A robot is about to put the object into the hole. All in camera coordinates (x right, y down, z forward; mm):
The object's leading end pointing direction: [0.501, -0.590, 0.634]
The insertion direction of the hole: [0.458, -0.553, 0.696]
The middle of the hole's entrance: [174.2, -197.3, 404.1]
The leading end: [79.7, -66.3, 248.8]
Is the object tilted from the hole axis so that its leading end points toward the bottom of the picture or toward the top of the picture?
Up
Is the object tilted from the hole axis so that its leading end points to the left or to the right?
Right
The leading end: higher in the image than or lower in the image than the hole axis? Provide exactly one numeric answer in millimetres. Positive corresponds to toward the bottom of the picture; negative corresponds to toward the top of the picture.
6.0
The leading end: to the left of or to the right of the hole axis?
Right
